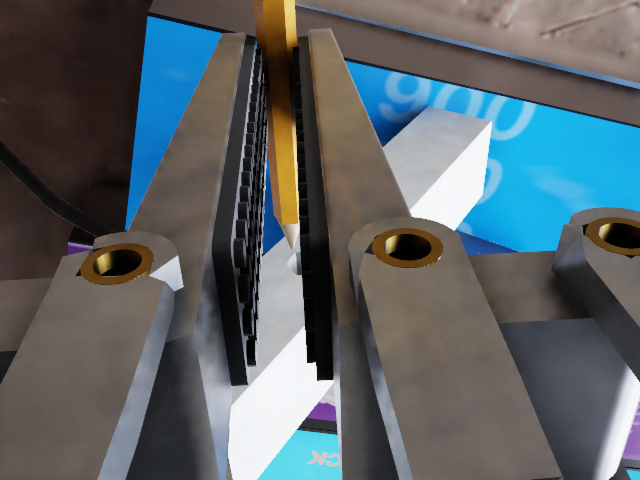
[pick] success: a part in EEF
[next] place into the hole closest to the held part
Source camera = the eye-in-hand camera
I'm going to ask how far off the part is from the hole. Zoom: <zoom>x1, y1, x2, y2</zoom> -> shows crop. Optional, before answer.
<zoom>180, 140, 370, 330</zoom>
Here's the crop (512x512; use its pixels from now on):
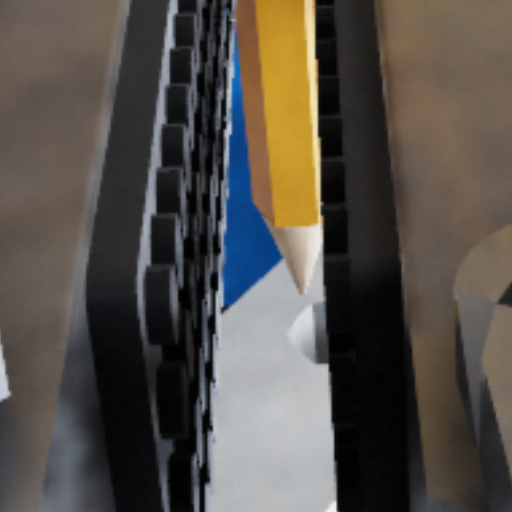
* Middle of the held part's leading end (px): (302, 293)
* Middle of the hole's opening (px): (342, 331)
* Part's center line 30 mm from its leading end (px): (283, 41)
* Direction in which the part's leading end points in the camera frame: [0.02, 0.69, 0.72]
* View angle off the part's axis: 43 degrees
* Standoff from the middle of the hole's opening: 2.1 mm
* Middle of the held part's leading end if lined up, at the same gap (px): (340, 314)

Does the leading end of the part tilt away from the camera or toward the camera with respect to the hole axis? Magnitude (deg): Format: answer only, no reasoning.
Away, 9 degrees

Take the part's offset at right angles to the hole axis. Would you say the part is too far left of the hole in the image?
Yes

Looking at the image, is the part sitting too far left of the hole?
Yes

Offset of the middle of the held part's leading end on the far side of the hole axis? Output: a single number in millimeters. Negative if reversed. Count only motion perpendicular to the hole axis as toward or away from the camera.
3.6

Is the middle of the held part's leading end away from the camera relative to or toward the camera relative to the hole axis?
Away
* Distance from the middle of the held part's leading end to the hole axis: 4.9 mm
